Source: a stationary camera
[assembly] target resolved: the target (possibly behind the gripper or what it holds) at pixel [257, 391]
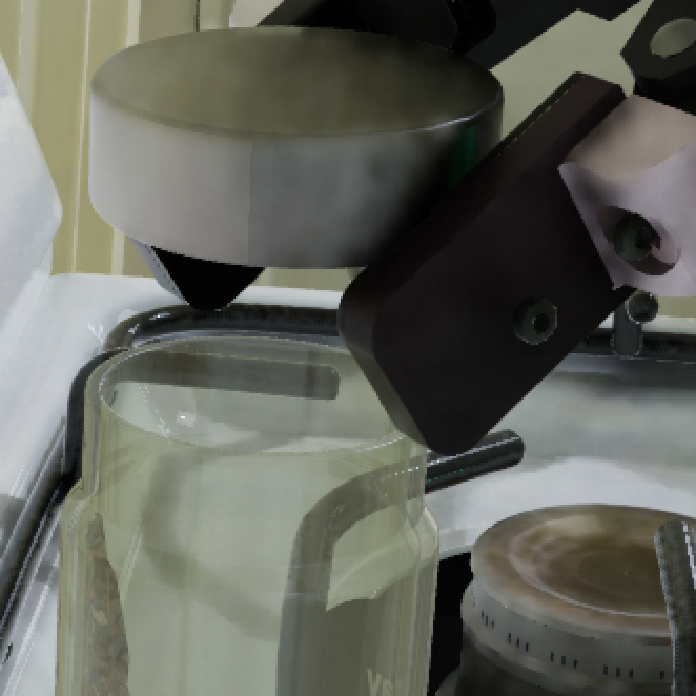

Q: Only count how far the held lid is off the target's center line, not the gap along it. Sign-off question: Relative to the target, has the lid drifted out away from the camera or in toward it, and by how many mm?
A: Out away from the camera, 2 mm

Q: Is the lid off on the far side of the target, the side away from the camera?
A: Yes

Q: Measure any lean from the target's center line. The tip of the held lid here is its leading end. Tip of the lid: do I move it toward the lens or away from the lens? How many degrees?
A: Toward the lens, 2°

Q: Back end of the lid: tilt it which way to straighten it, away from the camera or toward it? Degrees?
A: Away from the camera, 2°

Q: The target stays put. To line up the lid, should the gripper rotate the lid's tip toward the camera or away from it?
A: Rotate the tip 2° toward the camera.

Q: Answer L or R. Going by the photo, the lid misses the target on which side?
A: R

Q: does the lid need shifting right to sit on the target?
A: no
